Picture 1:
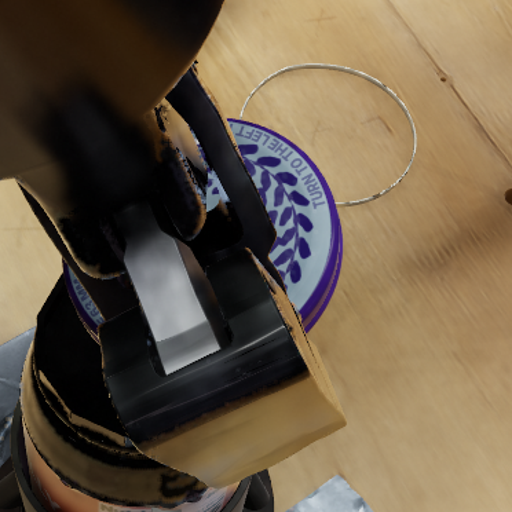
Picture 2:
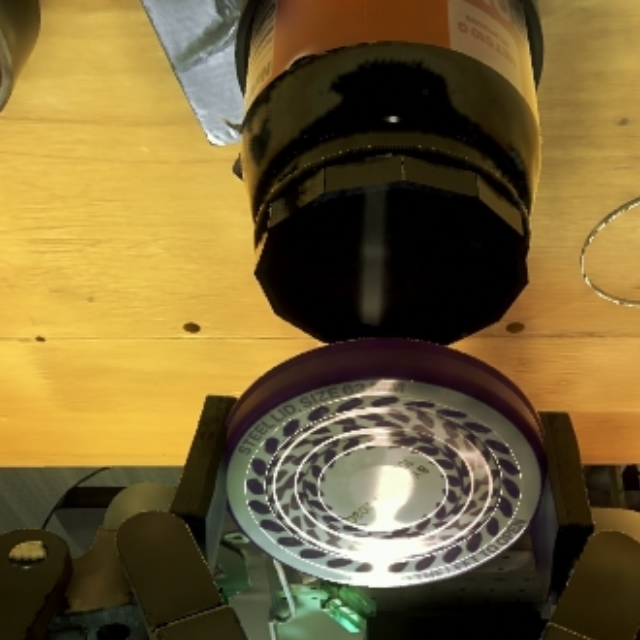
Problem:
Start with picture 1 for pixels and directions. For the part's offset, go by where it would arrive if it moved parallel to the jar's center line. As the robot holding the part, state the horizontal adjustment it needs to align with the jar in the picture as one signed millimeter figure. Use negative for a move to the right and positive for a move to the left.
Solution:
+11.7 mm
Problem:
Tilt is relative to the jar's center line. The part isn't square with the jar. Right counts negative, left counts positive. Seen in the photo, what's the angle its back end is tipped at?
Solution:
13°
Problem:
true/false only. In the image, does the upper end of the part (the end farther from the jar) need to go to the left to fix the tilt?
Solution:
false
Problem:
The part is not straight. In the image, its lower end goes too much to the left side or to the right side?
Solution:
right
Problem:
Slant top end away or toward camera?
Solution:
away
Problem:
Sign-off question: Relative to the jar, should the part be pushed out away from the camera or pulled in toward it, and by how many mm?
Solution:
In toward the camera, 4.1 mm
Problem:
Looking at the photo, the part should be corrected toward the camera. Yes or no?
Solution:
Yes
